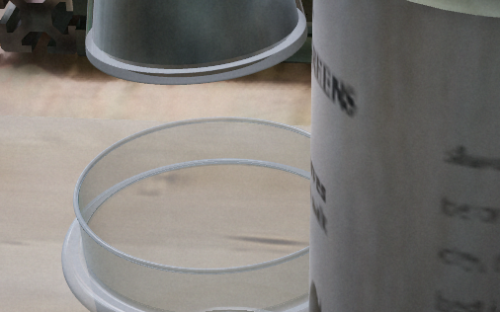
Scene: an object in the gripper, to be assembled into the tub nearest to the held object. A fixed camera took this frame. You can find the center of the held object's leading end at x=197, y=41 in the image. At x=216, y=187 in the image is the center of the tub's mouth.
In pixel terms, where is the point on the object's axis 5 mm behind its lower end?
x=195, y=24
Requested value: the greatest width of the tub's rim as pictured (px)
276
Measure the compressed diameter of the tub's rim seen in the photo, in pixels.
147
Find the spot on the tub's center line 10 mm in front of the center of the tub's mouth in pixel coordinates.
x=215, y=159
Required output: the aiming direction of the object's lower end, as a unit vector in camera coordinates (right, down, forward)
[0.08, 0.90, 0.44]
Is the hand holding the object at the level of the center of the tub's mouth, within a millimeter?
No
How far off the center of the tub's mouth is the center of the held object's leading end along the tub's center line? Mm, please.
50.5 mm
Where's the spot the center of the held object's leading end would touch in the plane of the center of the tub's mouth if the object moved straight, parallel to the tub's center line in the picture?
x=204, y=194
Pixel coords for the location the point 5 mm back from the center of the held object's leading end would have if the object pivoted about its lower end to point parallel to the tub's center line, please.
x=196, y=25
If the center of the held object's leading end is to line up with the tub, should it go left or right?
Right
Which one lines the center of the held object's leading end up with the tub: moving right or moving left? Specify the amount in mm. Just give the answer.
3.8 mm right
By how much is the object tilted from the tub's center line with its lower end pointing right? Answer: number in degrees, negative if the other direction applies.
3
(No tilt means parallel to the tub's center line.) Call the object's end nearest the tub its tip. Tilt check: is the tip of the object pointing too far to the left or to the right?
right
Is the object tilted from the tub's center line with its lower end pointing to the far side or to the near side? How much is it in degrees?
5° to the near side
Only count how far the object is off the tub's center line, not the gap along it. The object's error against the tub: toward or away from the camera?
Toward
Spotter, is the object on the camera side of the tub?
Yes
